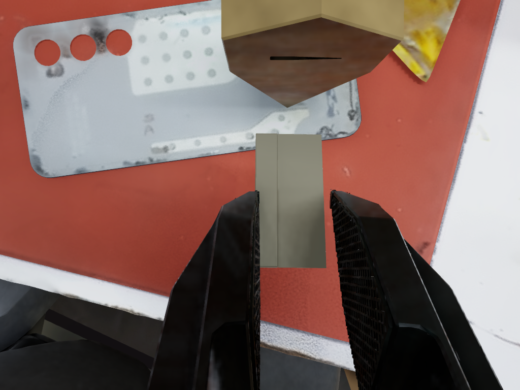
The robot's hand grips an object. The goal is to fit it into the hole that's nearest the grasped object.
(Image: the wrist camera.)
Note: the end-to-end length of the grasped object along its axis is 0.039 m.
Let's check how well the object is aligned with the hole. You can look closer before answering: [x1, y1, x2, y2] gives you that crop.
[150, 10, 450, 310]
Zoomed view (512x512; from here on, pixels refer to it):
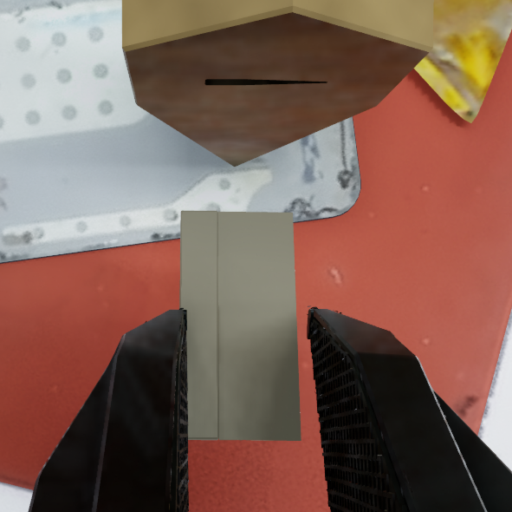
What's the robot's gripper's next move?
Tilt the object's back end 16.3° further from the camera, pivoting on its leading end. Move the object 5 mm to the right. Then push it straight in.
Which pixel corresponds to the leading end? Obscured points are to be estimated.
(236, 211)
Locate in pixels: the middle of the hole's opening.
(266, 82)
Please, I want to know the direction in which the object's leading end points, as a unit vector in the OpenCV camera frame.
[0.01, -0.97, 0.26]
